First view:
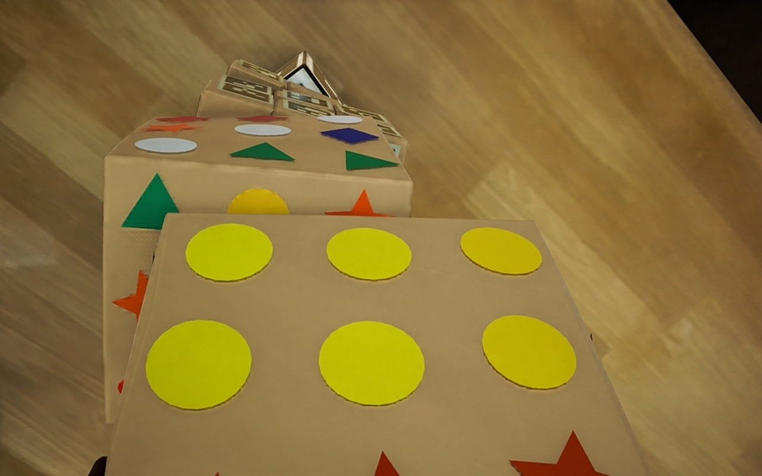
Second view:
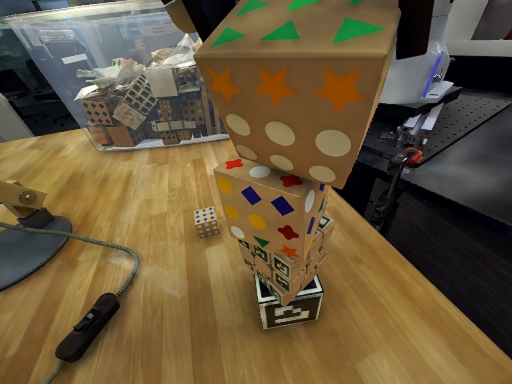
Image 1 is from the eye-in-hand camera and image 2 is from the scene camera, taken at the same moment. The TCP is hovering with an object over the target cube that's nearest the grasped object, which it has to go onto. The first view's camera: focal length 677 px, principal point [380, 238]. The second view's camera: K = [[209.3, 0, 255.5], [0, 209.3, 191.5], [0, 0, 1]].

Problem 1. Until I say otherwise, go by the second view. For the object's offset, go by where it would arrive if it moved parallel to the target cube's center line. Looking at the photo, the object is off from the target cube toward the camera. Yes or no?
Yes

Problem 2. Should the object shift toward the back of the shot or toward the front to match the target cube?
Toward the back

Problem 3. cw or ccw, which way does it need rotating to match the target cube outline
cw

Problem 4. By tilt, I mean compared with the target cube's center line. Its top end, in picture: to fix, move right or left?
right

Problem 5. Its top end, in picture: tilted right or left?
left

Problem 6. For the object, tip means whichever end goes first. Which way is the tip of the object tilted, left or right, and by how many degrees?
Right, 5 degrees

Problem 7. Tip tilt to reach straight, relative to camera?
22° toward the camera.

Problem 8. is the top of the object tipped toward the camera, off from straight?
yes

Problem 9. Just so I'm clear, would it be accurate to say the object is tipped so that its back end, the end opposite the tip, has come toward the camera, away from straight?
Yes

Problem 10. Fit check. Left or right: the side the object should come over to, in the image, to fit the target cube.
Left

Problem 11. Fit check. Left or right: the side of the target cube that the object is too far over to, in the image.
Right
